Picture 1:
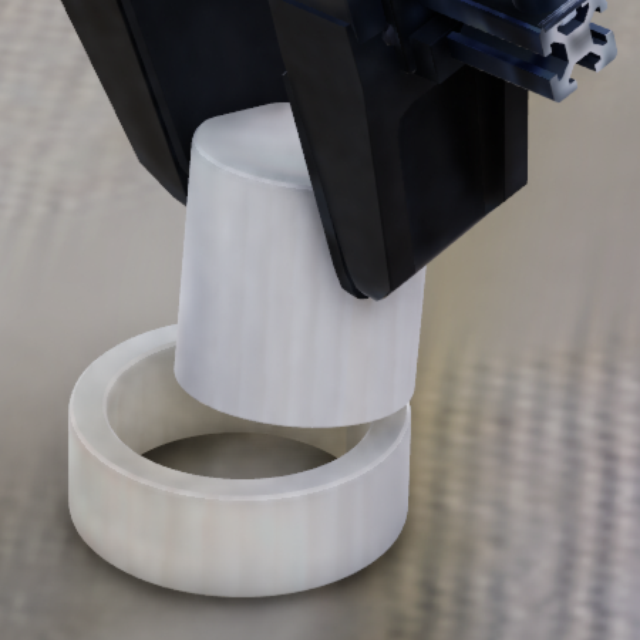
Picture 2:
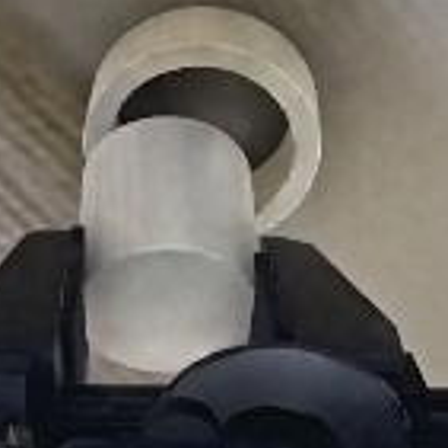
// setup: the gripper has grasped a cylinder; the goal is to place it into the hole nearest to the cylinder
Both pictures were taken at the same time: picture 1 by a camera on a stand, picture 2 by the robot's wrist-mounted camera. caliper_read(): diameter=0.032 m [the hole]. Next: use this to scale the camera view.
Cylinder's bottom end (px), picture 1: [294, 380]
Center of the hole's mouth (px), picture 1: [239, 403]
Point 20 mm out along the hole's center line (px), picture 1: [242, 263]
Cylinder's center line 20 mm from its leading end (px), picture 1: [307, 227]
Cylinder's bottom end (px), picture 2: [166, 181]
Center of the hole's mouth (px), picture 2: [200, 151]
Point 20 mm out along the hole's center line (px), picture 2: [196, 216]
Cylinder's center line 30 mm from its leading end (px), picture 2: [168, 311]
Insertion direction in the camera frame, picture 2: [0.09, -0.55, 0.83]
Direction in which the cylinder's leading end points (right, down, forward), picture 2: [0.02, -0.67, 0.74]
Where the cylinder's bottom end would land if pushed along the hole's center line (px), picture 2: [168, 167]
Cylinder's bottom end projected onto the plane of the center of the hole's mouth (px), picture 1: [293, 411]
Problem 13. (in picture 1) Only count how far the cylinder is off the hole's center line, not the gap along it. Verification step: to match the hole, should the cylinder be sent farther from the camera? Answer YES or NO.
YES
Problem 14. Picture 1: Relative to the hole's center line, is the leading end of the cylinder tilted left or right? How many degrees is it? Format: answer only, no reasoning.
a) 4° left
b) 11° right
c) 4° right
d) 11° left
a
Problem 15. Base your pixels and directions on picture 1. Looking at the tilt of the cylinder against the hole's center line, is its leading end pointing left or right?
Left
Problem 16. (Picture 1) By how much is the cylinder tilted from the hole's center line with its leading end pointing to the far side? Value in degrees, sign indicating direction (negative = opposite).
-9
